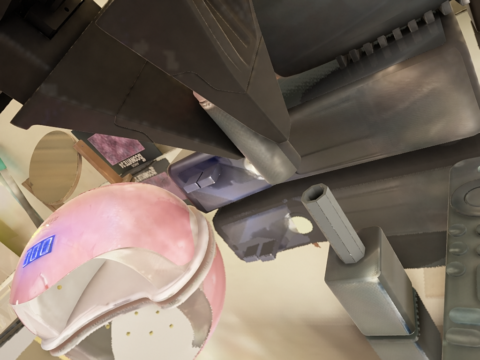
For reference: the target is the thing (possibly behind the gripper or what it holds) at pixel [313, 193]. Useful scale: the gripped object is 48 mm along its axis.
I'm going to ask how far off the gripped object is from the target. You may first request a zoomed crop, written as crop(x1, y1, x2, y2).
crop(220, 80, 390, 250)
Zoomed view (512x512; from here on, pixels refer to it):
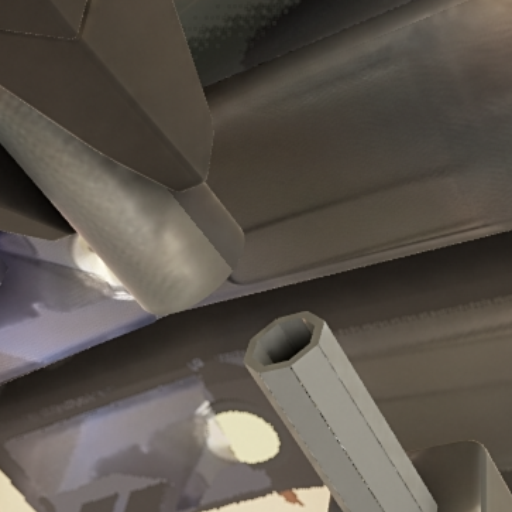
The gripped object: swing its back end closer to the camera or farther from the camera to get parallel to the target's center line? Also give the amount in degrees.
farther, 6°
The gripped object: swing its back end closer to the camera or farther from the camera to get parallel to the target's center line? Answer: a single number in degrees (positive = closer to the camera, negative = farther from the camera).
-6
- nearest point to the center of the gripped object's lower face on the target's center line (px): (220, 243)
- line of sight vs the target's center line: 58°
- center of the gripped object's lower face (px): (190, 266)
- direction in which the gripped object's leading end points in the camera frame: [0.61, 0.65, 0.46]
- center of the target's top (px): (282, 341)
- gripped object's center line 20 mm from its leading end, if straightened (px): (112, 149)
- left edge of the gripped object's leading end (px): (140, 304)
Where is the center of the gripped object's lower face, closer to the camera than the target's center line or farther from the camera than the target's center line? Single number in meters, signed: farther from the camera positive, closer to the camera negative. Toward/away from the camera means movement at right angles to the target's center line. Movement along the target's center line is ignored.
-0.0008
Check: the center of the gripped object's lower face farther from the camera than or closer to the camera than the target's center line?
closer
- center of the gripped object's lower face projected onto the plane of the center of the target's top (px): (254, 363)
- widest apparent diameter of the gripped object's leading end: 126 px
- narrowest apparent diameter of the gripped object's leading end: 65 px
